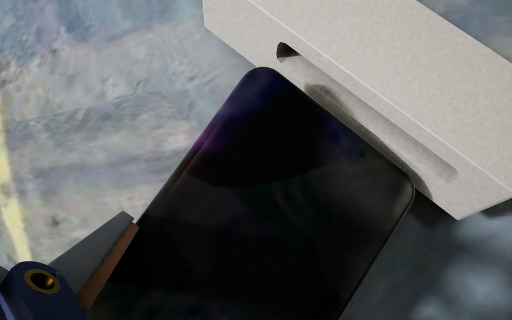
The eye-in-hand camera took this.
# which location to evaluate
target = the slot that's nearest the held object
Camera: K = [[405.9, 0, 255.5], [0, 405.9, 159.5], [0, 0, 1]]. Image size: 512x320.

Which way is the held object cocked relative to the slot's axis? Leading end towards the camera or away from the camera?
Towards

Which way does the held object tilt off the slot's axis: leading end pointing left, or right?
Left

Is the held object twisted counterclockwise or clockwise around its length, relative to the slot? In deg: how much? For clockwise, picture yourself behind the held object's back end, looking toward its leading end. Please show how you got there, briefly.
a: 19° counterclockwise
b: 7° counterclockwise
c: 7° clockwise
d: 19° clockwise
Across its leading end, its midline runs from (266,64) to (411,178)
Matched to the slot, that would run from (263,75) to (426,176)
So it's rolled about 19° clockwise
Final answer: d
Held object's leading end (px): (341,123)
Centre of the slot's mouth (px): (360,111)
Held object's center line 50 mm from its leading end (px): (264,237)
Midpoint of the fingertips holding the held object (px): (217,295)
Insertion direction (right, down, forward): [0.65, -0.69, 0.31]
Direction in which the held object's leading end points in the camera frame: [0.57, -0.81, 0.14]
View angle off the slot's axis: 57°
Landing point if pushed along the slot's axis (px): (355,107)
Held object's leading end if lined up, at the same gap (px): (347,127)
